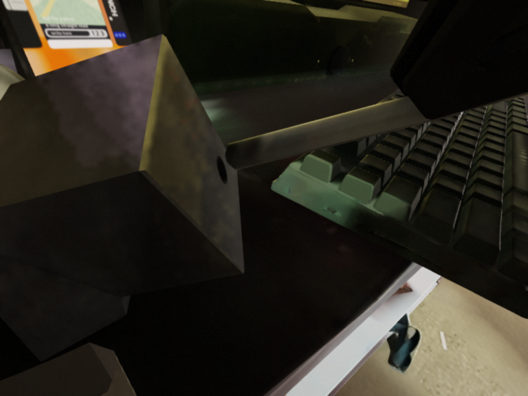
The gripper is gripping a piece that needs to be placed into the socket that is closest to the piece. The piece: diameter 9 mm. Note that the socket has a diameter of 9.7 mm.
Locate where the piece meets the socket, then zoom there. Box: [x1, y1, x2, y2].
[170, 70, 340, 240]
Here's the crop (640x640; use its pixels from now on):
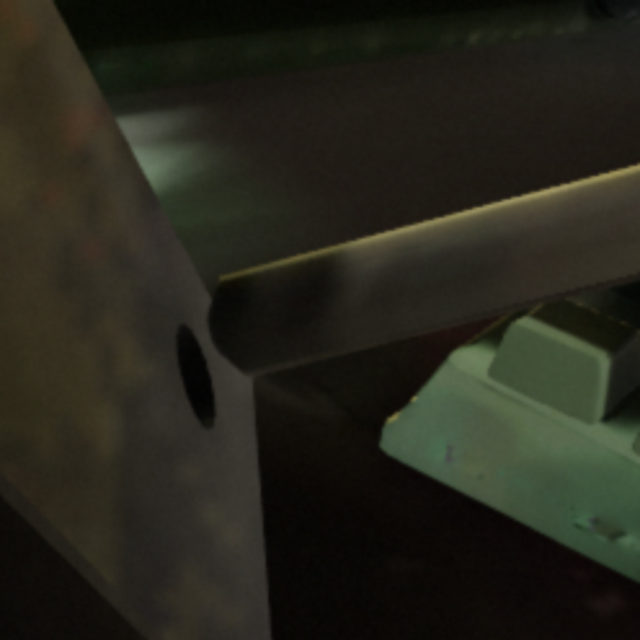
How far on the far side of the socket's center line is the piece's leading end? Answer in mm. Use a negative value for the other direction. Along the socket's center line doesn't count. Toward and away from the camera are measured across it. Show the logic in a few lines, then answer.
Leading end at (214, 332), socket at (196, 377)
Gap along the axis ≈ 3.1 mm
Pushed straight in, it lands at (182, 340)
Its miss has a component of 4.4 px closer to the camera
Scale that way ≈ 2.93 px/mm
Offset = 4.4 / 2.93 = 1.5 mm
Final answer: -1.5
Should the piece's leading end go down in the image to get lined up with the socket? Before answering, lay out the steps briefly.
Leading end at (214, 332), socket at (196, 377)
Gap along the axis ≈ 3.1 mm
Pushed straight in, it lands at (182, 340)
Its miss has a component of 38.6 px up in the image
Scale that way ≈ 11.33 px/mm
Offset = 38.6 / 11.33 = 3.4 mm
Final answer: yes
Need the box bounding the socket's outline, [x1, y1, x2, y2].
[176, 324, 215, 429]
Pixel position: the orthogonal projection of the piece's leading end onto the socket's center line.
(228, 368)
